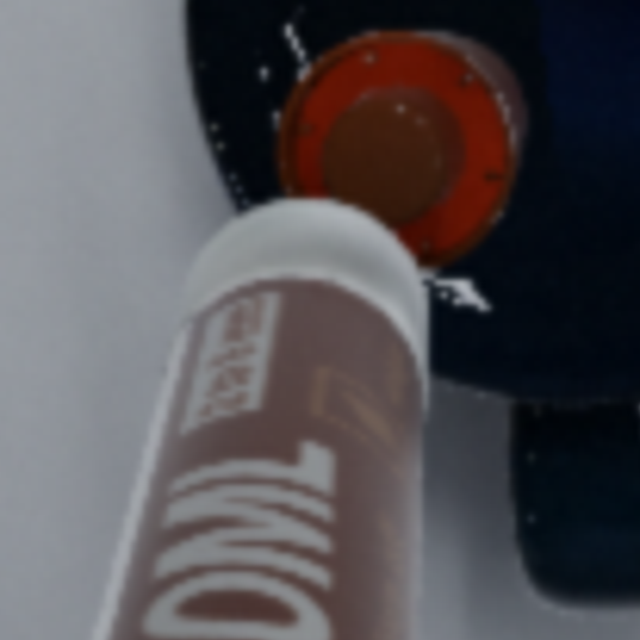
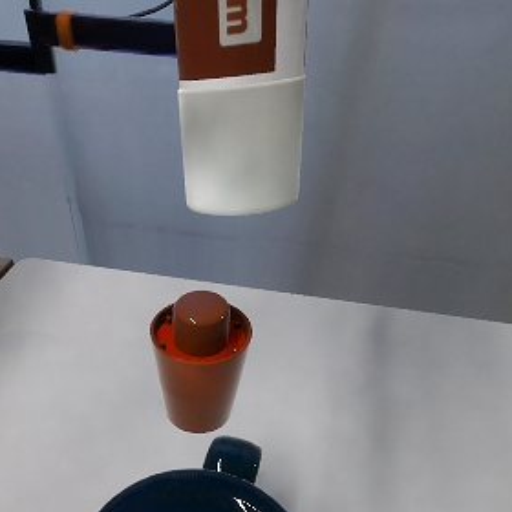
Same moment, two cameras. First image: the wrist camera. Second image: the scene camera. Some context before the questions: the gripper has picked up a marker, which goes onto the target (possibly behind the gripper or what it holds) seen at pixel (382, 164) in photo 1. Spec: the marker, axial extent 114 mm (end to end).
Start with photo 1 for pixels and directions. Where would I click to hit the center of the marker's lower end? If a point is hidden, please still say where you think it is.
(305, 315)
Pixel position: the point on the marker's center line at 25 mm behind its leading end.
(286, 446)
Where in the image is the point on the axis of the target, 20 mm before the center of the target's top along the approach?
(330, 202)
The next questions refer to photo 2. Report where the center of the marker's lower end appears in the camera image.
(241, 200)
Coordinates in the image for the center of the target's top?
(201, 304)
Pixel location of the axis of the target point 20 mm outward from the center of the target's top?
(205, 191)
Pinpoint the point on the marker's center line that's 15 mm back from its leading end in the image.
(240, 89)
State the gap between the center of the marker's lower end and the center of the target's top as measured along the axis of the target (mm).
15
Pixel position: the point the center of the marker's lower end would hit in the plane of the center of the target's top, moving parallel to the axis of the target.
(233, 281)
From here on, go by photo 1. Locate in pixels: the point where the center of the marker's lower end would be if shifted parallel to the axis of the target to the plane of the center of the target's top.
(346, 278)
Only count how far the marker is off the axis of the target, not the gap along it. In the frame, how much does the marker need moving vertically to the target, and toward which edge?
9 mm, toward the top edge
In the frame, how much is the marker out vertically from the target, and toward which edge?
9 mm, toward the bottom edge
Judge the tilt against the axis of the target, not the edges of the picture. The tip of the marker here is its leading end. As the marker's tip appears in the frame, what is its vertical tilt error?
Tip tilted up
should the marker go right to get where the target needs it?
yes
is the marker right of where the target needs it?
no
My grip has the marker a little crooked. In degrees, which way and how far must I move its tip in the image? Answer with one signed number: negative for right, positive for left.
-9.0°
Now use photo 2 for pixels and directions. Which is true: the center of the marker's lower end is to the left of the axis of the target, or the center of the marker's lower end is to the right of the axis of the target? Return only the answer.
right
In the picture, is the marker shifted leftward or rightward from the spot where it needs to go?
It's shifted rightward.
